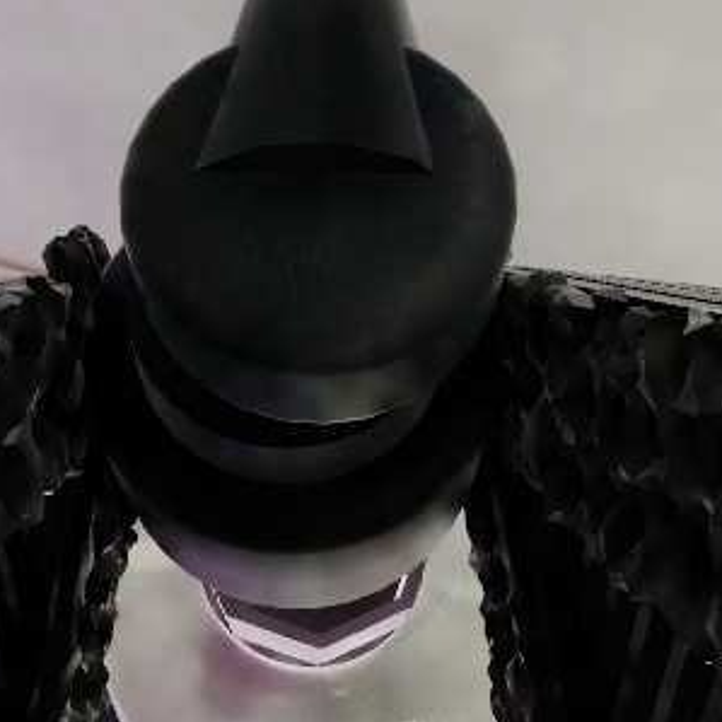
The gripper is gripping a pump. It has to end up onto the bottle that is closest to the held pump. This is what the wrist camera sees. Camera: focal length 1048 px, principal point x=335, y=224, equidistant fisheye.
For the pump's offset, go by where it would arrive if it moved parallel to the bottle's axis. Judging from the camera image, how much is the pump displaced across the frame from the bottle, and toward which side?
1.9 mm toward the left

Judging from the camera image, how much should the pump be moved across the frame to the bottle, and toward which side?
1.9 mm toward the right

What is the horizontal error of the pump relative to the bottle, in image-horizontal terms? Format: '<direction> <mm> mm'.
left 1.9 mm

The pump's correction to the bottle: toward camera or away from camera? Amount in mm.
Toward camera, 3.2 mm.

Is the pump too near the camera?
No

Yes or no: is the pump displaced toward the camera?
No
